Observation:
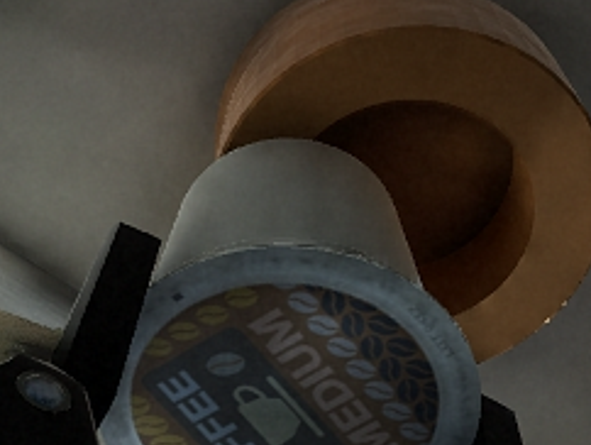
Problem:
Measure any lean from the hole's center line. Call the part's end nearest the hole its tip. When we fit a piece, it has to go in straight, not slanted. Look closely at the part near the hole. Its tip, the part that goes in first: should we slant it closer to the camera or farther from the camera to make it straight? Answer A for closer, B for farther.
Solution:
B

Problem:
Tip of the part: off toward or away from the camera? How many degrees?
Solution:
Toward, 4°

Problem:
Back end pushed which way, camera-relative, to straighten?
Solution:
Toward the camera.

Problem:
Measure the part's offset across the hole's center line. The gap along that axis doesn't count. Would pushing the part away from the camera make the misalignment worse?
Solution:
Yes

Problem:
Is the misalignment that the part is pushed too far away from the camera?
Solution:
Yes

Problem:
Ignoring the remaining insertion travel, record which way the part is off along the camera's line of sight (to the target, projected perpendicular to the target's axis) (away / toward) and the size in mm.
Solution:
Away, 1 mm

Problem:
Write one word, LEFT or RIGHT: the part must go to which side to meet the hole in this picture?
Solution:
RIGHT
